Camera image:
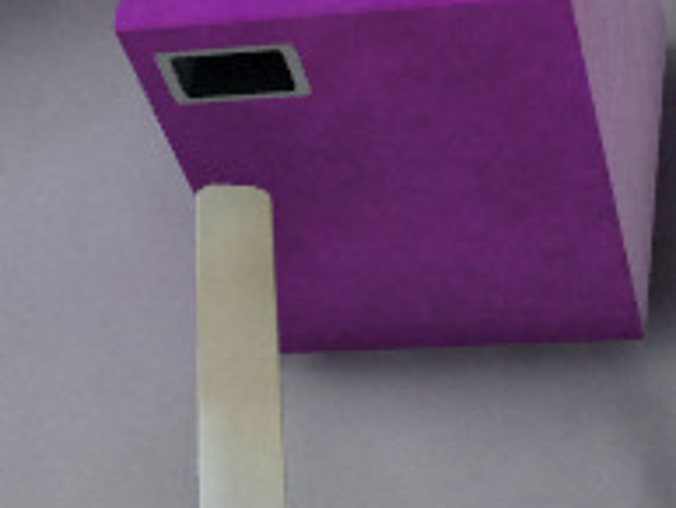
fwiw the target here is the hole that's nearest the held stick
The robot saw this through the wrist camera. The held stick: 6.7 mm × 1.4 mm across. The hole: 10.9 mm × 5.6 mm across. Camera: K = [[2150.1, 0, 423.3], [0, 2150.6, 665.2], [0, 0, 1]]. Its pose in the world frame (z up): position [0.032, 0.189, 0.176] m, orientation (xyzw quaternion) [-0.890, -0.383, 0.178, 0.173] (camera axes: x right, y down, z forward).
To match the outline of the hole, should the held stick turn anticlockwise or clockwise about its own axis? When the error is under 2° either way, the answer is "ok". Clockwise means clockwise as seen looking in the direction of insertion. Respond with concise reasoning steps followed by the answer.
Across its leading end, its midline runs from (197, 189) to (269, 191)
Matched to the hole, that would run from (198, 198) to (268, 182)
So it's rolled about 17° clockwise
Answer: anticlockwise

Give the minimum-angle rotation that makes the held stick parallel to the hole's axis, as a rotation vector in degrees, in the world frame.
[10, 9, -13]

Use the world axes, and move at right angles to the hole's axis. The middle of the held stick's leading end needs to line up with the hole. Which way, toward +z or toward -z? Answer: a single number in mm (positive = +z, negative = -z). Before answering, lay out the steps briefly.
Move to the right ≈ -1.9 mm, along [0.68, 0.64, -0.37]
Move further from the camera ≈ -0.7 mm, along [-0.27, -0.25, -0.93]
z: -1.9 × -0.37 + -0.7 × -0.93 = 1.4 mm
Answer: 1.4

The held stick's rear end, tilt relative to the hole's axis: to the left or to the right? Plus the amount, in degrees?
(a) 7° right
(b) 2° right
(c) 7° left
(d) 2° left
a

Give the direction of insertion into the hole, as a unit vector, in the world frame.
[-0.68, 0.73, 0.00]

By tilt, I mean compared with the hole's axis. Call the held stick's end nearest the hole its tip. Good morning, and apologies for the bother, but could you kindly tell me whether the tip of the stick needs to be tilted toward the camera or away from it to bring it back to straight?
Toward

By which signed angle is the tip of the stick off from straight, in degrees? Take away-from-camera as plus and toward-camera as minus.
+18°
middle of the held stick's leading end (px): (233, 190)
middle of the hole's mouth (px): (233, 74)
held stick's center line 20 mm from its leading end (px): (237, 334)
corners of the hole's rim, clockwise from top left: (167, 57), (281, 49), (297, 91), (186, 98)
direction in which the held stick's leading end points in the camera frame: [-0.08, -0.75, 0.66]
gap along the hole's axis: 12.3 mm
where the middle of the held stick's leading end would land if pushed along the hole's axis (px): (252, 83)
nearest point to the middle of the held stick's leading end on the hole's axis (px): (213, 181)
